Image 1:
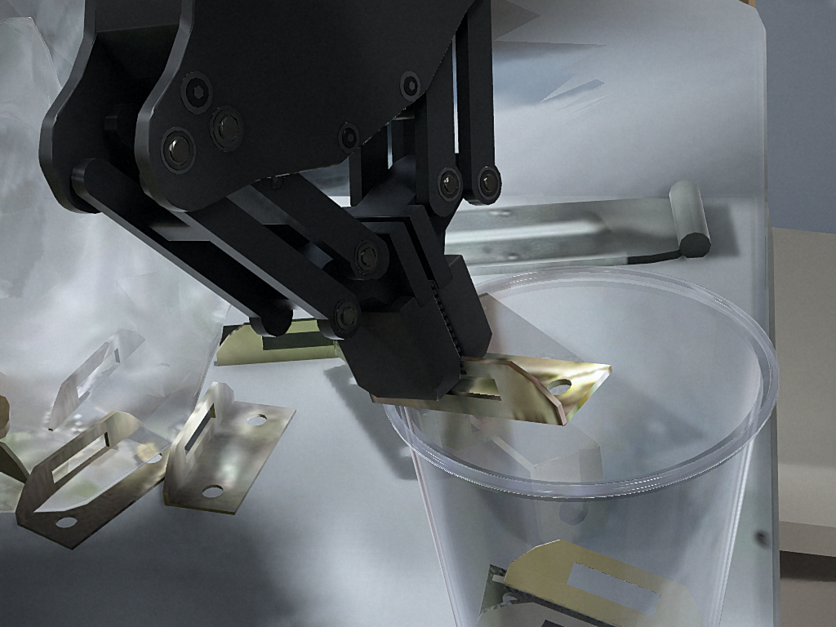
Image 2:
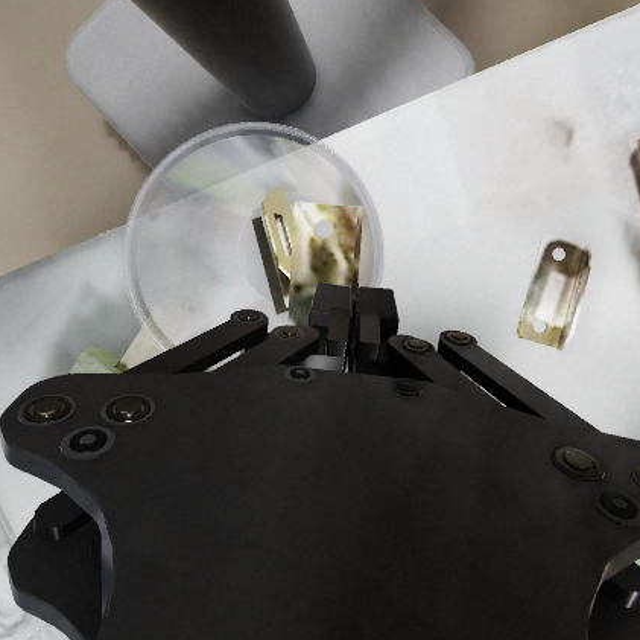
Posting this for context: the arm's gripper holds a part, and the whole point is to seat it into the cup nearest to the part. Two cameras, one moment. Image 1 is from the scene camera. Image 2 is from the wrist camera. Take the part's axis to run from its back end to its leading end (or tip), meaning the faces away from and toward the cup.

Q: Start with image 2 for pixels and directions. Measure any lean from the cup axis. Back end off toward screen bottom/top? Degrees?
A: Toward screen bottom, 13°

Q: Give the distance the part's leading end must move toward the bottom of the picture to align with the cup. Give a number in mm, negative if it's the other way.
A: -6.8

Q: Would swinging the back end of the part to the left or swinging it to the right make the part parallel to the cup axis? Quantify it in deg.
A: 3° left

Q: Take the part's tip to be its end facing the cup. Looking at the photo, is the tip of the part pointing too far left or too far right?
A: It's pointing too far left.

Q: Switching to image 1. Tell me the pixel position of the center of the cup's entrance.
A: [579, 368]

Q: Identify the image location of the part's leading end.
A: [490, 387]

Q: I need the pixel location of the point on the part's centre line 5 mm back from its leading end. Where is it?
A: [483, 363]

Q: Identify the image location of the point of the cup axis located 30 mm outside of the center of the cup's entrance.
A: [574, 223]

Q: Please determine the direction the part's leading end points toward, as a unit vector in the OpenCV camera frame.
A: [0.28, 0.84, 0.47]

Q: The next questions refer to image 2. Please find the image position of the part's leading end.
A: [323, 282]

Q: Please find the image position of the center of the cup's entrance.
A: [250, 254]

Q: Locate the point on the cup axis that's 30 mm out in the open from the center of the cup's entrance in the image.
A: [218, 257]

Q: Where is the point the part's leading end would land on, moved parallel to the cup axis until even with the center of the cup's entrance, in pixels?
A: [326, 280]

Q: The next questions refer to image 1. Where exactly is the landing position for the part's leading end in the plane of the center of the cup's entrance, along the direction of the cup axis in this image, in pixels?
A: [492, 420]

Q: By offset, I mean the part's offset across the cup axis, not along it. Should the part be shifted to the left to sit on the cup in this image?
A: No

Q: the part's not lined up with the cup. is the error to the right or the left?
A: to the left
